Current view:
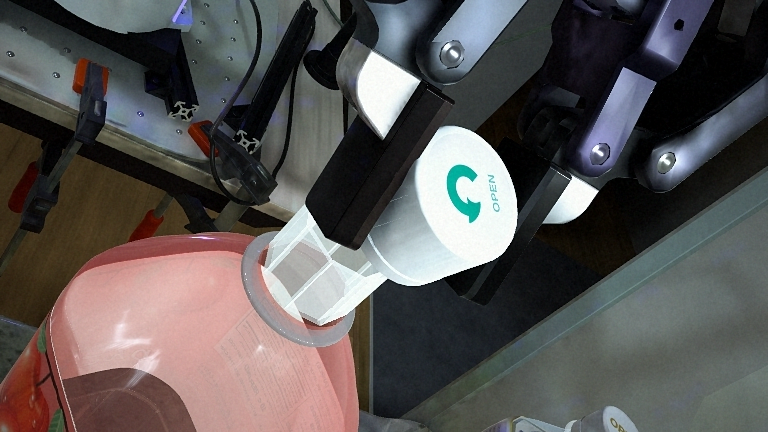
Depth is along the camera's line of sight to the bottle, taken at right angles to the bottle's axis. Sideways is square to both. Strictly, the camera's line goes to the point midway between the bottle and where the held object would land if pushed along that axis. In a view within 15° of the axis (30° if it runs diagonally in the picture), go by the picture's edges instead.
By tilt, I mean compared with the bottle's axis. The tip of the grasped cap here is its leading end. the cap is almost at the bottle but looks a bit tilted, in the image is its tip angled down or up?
its tip is angled up.

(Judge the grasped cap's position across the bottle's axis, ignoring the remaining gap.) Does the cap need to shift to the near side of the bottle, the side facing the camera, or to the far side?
near

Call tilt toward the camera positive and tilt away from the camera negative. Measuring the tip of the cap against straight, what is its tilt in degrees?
-16°

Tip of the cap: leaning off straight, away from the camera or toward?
Away

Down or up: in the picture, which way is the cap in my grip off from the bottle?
down

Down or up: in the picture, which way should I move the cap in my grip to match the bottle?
up

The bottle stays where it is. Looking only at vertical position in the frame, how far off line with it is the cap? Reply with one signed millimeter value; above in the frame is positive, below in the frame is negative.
-5.8 mm
